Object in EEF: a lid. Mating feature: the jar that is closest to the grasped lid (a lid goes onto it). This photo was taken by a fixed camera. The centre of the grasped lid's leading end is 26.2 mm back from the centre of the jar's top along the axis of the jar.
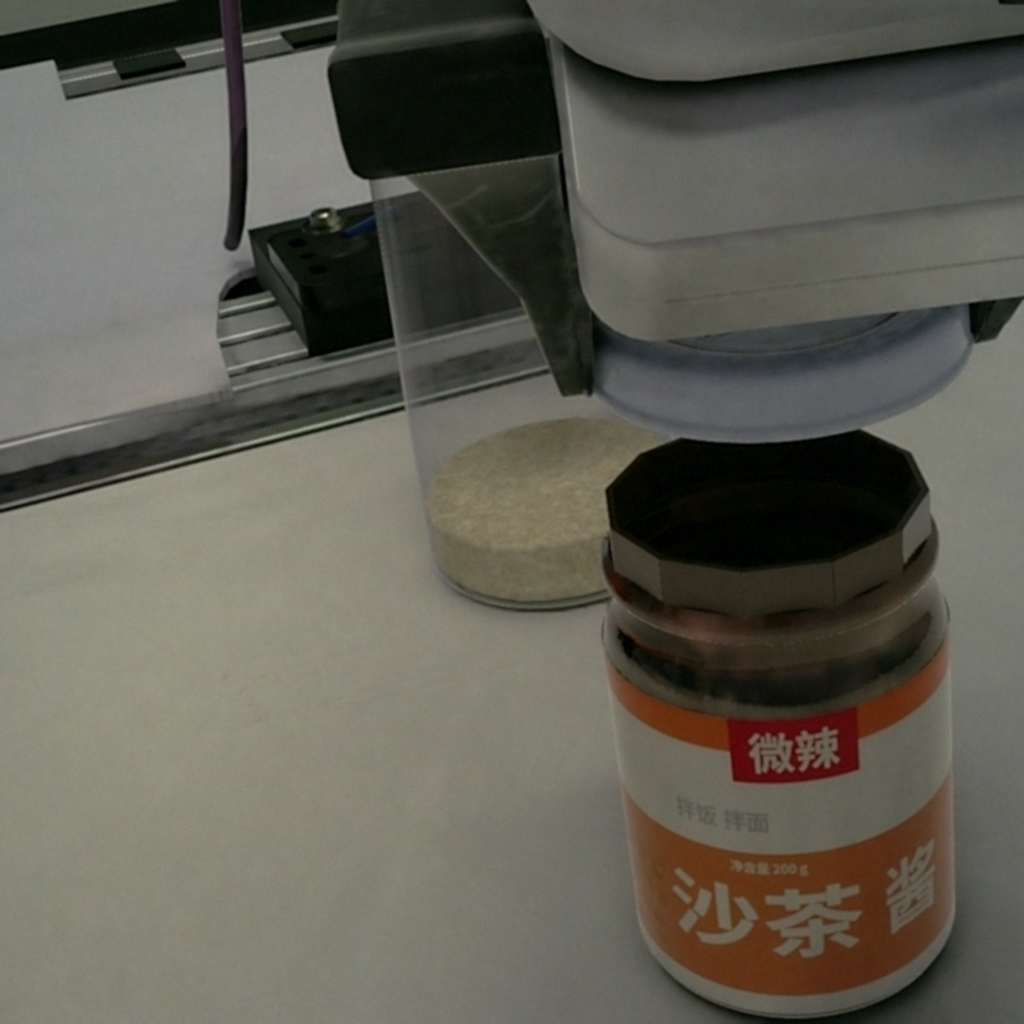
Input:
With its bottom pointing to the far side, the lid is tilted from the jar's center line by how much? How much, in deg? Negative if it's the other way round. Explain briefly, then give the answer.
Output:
Bottom at [776, 353]
10 mm back along its center line: [772, 297]
If it were straight, that would be at [772, 296]
The difference has a component of 0.6 px to the near side
At about 2.33 px/mm, that's 0.6 / 2.33 = 0.3 mm
Its rear end leans asin(0.3 / 10) = 2° that way, so its bottom points to the far side
Final answer: 2
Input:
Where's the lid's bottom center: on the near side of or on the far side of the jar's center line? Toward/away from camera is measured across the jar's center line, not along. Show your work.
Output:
Bottom at [776, 353], jar at [763, 489]
Gap along the axis ≈ 26.2 mm
Pushed straight on, it lands at [785, 493]
Its miss has a component of 5.8 px to the near side
Scale that way ≈ 2.74 px/mm
Offset = 5.8 / 2.74 = 2.1 mm
Final answer: near side
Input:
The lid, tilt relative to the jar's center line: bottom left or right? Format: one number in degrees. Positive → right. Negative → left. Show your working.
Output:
Bottom at [776, 353]
10 mm back along its center line: [772, 297]
If it were straight, that would be at [772, 296]
The difference has a component of 0.6 px left
At about 6.26 px/mm, that's 0.6 / 6.26 = 0.1 mm
Its rear end leans asin(0.1 / 10) = 1° that way, so its bottom points right
Final answer: 1
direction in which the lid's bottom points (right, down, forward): [0.14, 0.86, 0.49]
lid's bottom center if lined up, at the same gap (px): [753, 349]
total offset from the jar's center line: 4.3 mm
